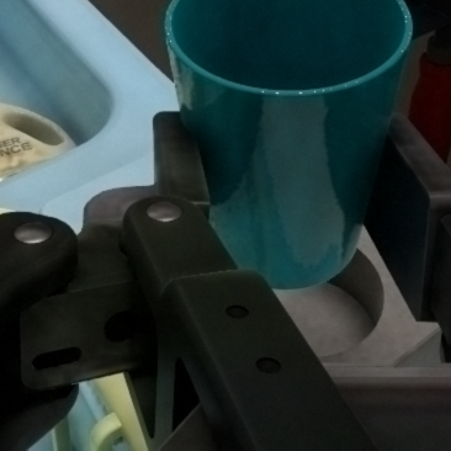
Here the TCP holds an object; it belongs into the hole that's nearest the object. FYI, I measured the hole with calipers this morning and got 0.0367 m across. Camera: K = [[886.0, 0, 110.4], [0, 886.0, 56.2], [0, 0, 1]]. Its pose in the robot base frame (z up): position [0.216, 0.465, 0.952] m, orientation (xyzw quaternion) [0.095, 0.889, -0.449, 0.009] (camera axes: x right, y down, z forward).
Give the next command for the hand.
Move the object 4.8 mm to the right and 8.8 mm away from the viewer. Then slide it straight in.
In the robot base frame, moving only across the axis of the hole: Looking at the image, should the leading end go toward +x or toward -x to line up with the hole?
-x
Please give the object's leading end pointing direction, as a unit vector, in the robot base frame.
[0.00, 0.00, -1.00]
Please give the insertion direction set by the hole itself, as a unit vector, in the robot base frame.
[0.00, 0.00, -1.00]
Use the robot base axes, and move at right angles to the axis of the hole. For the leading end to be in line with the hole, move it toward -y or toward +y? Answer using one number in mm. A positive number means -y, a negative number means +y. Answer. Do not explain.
+6.6
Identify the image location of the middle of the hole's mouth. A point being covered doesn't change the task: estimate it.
(301, 287)
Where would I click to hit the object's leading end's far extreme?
(282, 176)
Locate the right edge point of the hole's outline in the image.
(384, 294)
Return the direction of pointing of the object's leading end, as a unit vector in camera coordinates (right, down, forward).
[0.10, 0.79, 0.60]
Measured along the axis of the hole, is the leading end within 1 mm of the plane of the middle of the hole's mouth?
No
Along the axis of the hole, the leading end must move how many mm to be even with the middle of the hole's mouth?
28.7 mm
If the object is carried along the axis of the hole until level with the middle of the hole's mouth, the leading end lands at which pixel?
(278, 317)
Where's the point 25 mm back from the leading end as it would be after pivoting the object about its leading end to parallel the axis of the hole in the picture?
(282, 140)
